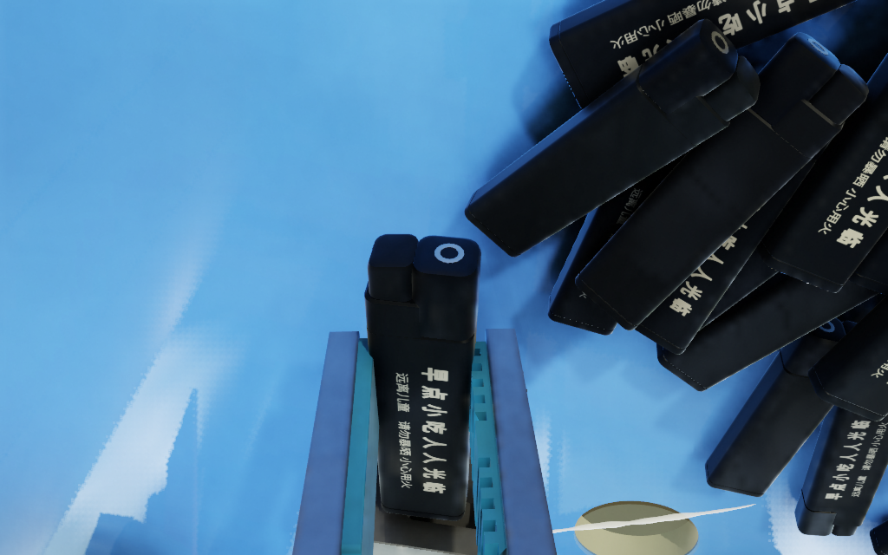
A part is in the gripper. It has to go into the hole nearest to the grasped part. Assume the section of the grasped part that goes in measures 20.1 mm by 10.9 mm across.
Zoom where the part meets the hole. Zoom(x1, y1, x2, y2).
zoom(300, 265, 590, 555)
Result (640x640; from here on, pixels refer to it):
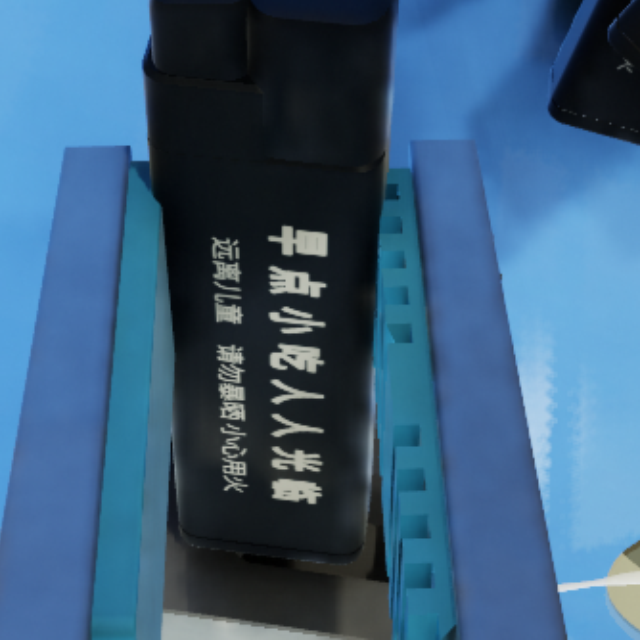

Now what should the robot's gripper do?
Tilt the part's back end 12° toward the viewer, pivoting on its leading end. Move the part 6.2 mm to the right. Then guide it straight in.

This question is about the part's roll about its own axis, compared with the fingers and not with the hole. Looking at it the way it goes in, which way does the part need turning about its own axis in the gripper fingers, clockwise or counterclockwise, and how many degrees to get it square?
9° counterclockwise

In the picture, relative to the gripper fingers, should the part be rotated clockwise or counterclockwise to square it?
It should be rotated counterclockwise.

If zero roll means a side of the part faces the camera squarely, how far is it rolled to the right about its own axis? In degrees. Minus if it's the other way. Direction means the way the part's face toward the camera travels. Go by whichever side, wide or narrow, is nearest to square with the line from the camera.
-9
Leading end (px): (275,515)
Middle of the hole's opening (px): (331,520)
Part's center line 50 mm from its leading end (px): (272,209)
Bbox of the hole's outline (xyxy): [228, 455, 432, 587]
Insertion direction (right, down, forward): [0.00, 0.58, 0.81]
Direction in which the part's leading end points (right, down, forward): [-0.01, 0.74, 0.67]
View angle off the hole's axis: 19°
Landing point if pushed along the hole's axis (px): (276,524)
